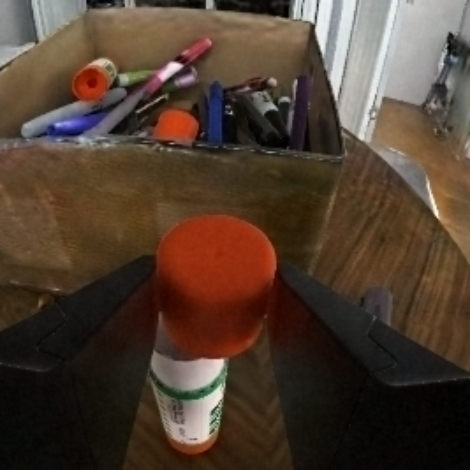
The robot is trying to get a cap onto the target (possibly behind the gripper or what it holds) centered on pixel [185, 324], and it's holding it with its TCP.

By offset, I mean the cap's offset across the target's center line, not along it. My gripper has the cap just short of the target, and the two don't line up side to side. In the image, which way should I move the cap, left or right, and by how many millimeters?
Left, 7.2 mm
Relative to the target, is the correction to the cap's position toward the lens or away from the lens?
Away from the lens
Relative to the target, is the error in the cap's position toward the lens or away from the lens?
Toward the lens
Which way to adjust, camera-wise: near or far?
Far.
